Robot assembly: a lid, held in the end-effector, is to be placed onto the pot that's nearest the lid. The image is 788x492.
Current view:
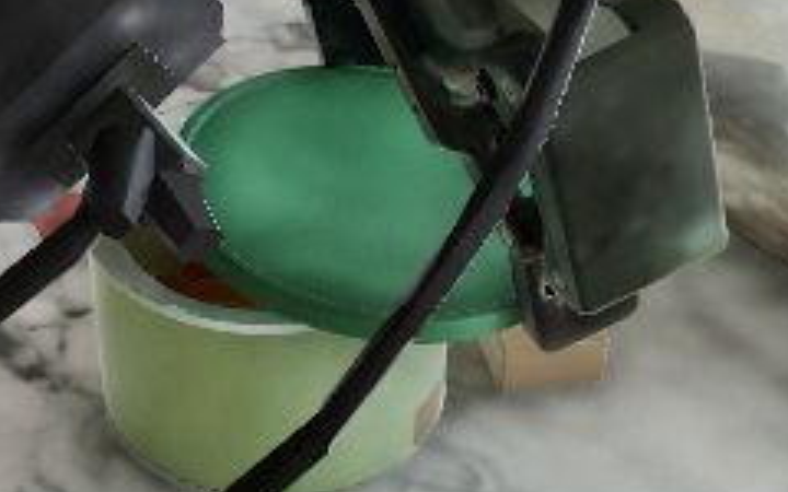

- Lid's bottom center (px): (368, 203)
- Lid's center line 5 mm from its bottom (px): (373, 186)
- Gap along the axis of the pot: 9.5 mm
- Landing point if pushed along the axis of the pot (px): (367, 235)
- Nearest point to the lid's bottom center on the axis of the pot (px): (266, 167)
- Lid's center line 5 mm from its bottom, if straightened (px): (369, 186)

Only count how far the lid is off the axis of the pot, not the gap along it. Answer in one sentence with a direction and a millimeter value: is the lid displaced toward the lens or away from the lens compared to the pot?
It is displaced 12.9 mm toward the lens.

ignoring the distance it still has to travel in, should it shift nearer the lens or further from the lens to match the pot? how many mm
further from the lens, 12.9 mm

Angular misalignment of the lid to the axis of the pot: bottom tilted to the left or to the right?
Left
